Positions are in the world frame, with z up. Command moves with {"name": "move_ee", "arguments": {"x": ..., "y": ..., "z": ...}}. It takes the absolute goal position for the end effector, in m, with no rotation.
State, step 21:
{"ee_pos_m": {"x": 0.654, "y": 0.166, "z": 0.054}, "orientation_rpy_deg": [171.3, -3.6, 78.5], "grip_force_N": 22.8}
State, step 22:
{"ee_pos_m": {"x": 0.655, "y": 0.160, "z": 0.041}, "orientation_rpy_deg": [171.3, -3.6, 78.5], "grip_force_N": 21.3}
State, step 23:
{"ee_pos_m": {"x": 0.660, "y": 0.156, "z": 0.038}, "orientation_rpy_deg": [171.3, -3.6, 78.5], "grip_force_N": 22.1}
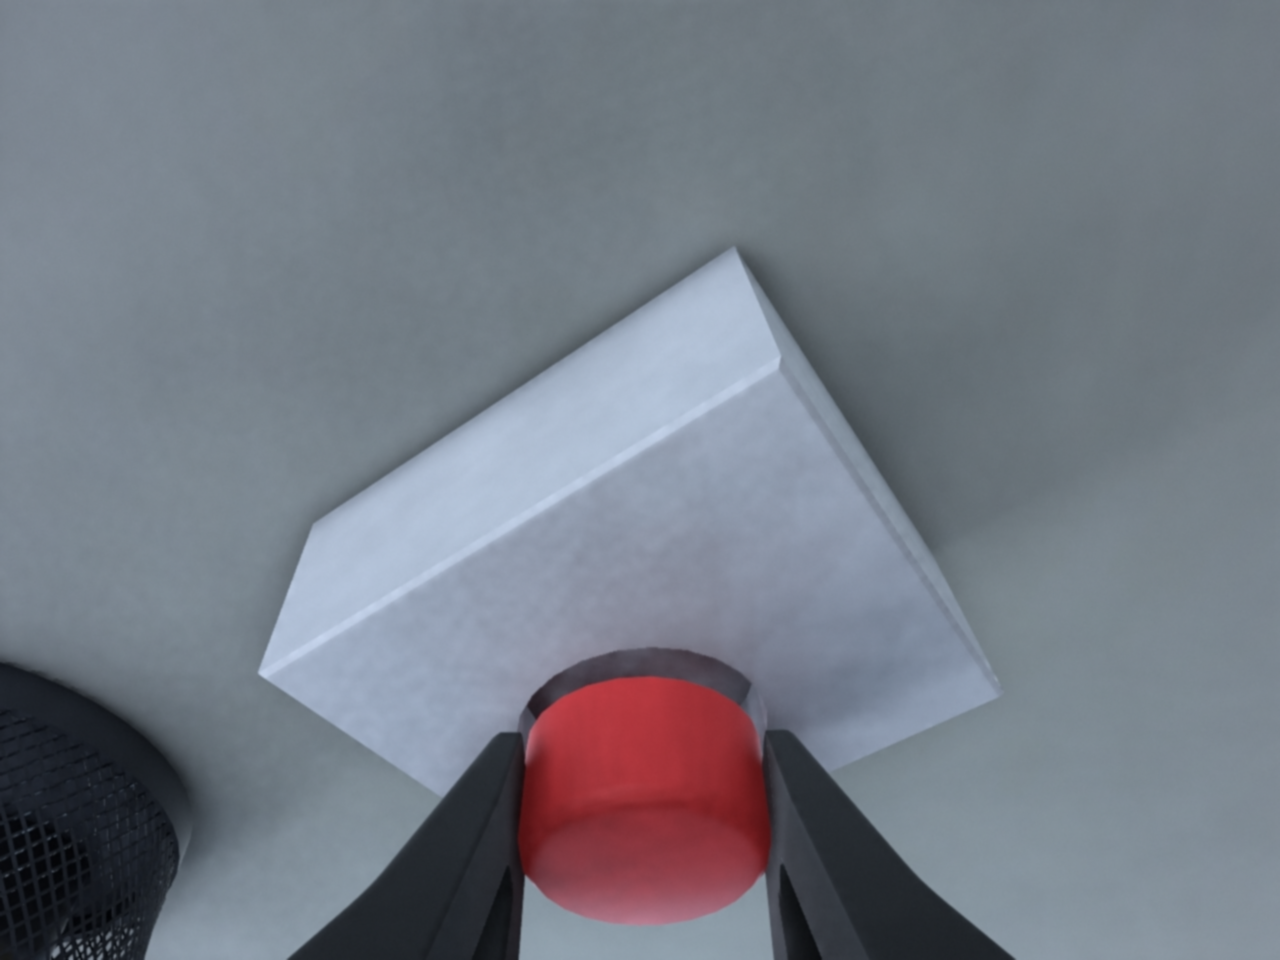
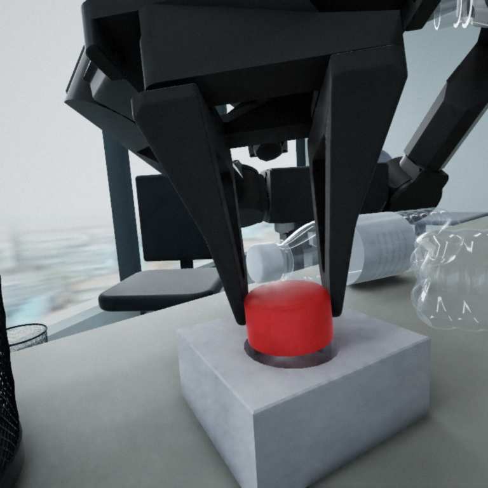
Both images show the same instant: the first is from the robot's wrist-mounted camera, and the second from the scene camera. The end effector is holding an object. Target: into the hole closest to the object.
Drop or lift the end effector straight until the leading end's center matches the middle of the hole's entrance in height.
{"name": "move_ee", "arguments": {"x": 0.660, "y": 0.156, "z": 0.035}}

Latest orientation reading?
[171.3, -3.6, 78.5]
